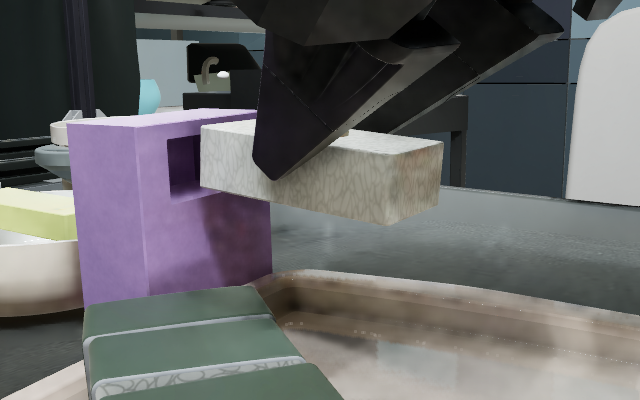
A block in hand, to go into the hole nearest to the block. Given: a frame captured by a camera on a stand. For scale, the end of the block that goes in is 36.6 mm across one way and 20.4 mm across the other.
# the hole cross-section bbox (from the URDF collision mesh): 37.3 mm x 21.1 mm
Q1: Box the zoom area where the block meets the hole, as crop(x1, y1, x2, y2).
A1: crop(90, 0, 480, 390)
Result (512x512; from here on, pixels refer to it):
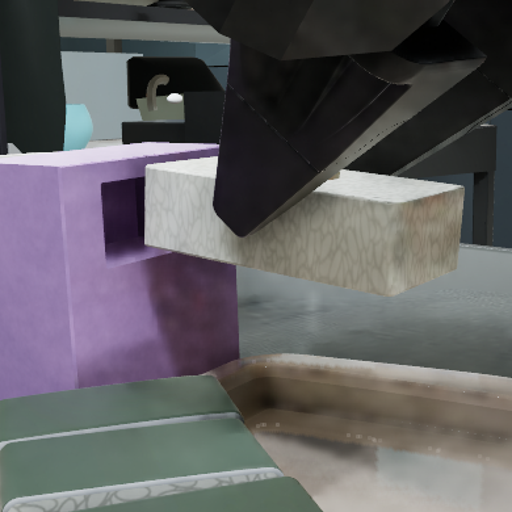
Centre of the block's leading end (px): [188, 197]
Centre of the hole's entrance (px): [156, 215]
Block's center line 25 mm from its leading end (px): [266, 210]
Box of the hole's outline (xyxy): [100, 167, 205, 269]
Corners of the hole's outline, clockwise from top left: [100, 183], [201, 167], [205, 243], [106, 269]
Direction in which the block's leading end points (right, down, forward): [-0.84, -0.17, 0.52]
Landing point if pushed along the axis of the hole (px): [179, 197]
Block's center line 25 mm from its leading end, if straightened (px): [265, 203]
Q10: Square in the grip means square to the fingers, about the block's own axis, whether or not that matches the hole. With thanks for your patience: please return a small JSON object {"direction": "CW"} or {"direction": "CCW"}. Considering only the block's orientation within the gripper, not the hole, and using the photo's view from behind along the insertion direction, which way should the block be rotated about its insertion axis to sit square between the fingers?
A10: {"direction": "CCW"}
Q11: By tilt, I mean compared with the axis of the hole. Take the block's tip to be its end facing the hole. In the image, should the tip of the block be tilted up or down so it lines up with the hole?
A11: down
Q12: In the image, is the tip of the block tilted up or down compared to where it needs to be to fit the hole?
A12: up
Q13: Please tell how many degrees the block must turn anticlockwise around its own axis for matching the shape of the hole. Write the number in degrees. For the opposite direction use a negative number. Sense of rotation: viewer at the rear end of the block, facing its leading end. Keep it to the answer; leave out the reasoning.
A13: +1
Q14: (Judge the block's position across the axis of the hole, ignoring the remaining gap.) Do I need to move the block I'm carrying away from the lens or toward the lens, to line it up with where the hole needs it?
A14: I need to move it toward the lens.
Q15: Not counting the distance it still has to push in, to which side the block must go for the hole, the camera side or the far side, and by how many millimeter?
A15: To the camera side, 8.5 mm.
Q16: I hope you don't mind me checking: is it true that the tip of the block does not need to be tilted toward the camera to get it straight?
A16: Yes
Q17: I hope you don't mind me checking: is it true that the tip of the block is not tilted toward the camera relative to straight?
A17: No
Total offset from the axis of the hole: 10.1 mm
